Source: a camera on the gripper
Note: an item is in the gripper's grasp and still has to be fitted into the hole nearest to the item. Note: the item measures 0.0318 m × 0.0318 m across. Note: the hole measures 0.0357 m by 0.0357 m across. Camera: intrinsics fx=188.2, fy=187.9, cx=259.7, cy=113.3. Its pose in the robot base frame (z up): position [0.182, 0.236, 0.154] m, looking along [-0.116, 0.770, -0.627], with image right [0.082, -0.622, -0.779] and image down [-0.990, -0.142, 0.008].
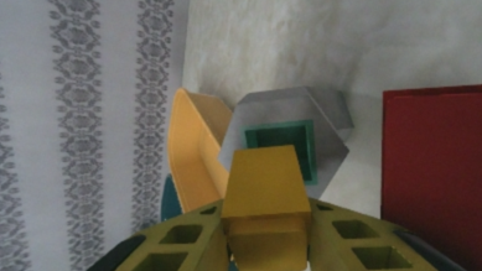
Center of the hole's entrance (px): [278, 156]
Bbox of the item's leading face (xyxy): [233, 144, 295, 192]
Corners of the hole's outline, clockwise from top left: [244, 130], [307, 125], [312, 180], [254, 182]
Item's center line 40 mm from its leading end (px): [269, 246]
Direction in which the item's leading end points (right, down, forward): [0.00, -0.45, 0.89]
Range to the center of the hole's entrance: 11.4 cm
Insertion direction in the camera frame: [0.15, -0.30, 0.94]
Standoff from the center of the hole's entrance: 7.3 mm
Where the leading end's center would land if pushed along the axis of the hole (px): [267, 163]
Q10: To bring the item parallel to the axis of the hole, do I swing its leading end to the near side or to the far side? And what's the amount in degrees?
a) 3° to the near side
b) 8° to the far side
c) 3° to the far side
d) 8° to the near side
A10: b
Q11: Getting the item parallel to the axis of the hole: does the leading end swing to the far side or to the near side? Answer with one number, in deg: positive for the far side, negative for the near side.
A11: 8
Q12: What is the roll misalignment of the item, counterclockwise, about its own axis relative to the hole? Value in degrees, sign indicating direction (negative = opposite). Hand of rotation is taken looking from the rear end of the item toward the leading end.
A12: -3
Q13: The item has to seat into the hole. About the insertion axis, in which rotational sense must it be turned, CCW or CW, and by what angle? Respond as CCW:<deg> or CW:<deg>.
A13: CCW:3
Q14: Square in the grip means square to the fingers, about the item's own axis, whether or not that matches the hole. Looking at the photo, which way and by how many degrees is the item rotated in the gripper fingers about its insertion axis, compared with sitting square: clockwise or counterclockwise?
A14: counterclockwise, 5°
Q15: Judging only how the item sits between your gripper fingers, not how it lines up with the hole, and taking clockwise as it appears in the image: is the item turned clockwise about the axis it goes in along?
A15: No
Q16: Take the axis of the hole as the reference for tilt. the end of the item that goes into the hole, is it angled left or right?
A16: left
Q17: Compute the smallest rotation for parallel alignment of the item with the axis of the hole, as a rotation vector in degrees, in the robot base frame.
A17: [-9, 7, 5]
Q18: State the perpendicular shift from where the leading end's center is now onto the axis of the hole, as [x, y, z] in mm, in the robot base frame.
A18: [5.6, -5.2, -3.4]
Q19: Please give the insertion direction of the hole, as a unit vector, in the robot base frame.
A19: [0.20, 0.68, -0.71]
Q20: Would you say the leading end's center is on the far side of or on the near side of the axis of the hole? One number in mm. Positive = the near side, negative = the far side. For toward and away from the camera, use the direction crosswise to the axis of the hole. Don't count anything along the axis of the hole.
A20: -6.1
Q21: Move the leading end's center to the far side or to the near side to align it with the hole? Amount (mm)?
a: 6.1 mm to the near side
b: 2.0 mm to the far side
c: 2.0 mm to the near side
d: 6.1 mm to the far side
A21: a
